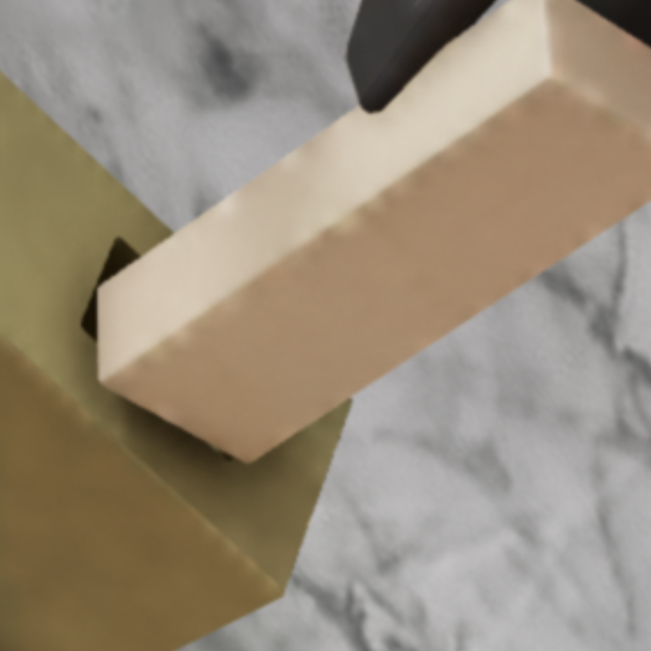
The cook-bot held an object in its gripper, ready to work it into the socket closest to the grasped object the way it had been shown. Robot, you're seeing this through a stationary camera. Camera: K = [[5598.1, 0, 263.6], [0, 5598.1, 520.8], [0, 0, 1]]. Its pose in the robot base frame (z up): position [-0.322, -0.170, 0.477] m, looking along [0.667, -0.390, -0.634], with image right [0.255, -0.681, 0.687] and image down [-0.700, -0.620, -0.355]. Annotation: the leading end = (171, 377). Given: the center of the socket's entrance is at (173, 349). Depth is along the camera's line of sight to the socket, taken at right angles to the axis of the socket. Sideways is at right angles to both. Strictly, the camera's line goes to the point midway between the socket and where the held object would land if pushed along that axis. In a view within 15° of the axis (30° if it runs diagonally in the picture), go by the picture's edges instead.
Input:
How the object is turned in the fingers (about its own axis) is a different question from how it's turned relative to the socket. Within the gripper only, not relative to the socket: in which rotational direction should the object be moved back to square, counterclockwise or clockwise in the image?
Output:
Clockwise
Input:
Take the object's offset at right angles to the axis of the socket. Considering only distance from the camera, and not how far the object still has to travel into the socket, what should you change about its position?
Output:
Move it farther from the camera
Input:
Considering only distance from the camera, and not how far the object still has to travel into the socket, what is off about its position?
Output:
It is too close to the camera
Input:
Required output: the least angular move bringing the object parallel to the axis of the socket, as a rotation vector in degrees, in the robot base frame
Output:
[2, -6, 0]
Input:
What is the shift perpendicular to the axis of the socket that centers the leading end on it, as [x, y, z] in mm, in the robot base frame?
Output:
[6.7, -0.3, 0.0]
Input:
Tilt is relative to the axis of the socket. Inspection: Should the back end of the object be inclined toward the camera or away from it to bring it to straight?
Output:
The back end should be inclined 5° toward the camera.
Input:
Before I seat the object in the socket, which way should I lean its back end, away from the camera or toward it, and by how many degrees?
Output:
Toward the camera, by 5 degrees.
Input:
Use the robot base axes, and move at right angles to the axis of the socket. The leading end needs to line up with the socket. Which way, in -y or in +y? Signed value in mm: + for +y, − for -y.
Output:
-0.3
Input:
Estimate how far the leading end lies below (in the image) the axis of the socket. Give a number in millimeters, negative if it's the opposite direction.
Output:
2.8
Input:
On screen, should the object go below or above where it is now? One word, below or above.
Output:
above
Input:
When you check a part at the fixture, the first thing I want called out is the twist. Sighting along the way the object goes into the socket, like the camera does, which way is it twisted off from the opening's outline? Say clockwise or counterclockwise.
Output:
counterclockwise
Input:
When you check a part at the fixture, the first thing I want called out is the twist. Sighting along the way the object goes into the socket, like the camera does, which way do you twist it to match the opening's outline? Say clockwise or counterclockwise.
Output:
clockwise
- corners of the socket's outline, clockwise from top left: (116, 233), (265, 371), (230, 464), (79, 326)
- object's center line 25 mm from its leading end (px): (315, 280)
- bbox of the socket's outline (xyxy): [79, 233, 265, 464]
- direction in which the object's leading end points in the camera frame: [-0.69, 0.44, 0.57]
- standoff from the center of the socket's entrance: 2.5 mm
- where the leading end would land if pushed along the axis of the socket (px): (157, 385)
